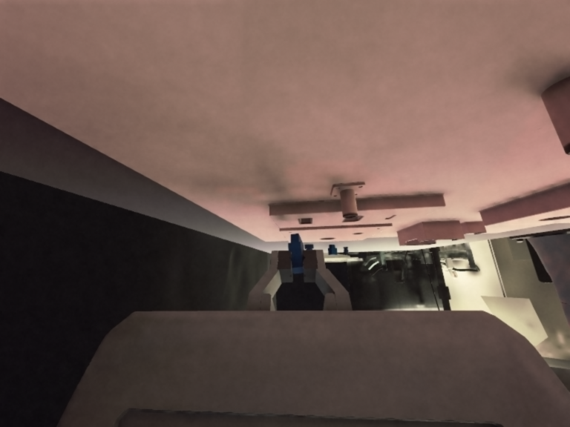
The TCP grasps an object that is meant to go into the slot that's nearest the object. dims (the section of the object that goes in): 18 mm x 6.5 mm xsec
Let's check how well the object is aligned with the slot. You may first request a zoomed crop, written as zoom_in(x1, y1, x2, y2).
zoom_in(240, 180, 340, 280)
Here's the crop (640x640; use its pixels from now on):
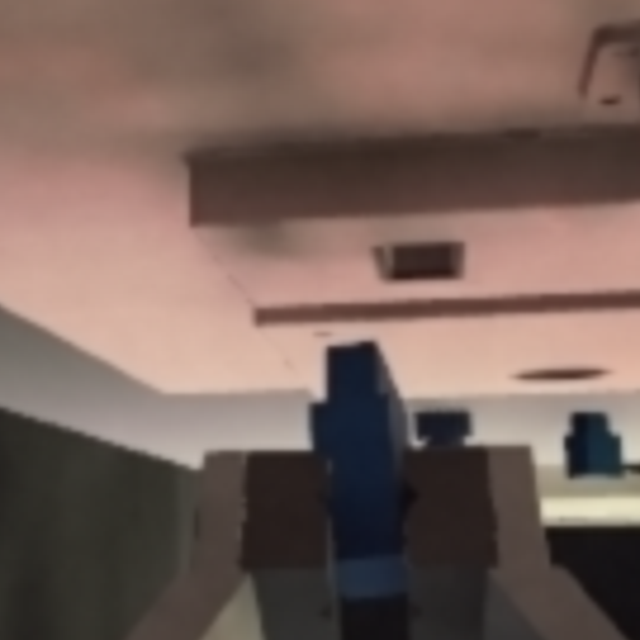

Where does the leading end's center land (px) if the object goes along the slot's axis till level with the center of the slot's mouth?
(363, 266)

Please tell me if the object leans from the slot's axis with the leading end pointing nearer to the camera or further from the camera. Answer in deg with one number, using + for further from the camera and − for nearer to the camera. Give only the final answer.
26

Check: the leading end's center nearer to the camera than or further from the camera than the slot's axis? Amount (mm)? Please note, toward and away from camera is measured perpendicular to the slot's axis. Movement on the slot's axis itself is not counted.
Can't tell exactly from this view: probably between 5 mm nearer and 7 mm further. I'd look again from closer, or from another side.

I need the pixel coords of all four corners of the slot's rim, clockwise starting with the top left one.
(383, 247), (455, 243), (454, 277), (390, 280)

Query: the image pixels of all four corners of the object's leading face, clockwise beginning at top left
(324, 347), (376, 339), (409, 416), (361, 423)

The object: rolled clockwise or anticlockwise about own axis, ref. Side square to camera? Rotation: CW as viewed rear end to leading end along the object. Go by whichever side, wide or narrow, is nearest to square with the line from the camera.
anticlockwise

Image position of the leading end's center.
(368, 383)

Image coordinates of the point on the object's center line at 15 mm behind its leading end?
(371, 490)

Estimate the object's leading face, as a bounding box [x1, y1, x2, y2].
[324, 339, 409, 423]

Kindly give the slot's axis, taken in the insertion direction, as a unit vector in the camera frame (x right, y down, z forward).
[-0.02, -0.97, 0.26]

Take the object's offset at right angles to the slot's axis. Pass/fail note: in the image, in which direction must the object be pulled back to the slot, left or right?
Right

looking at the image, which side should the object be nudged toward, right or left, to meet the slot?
right

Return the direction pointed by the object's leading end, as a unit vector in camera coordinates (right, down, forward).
[0.02, -0.75, 0.66]

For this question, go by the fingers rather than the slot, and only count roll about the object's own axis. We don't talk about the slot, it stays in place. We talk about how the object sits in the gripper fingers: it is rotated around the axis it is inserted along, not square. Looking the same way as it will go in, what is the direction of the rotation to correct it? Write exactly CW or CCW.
CW

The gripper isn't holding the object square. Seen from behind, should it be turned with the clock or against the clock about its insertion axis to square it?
It should be turned with the clock.

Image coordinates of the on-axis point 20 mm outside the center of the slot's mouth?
(429, 422)

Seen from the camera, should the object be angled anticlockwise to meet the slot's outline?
No

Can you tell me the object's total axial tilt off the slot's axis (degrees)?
26°
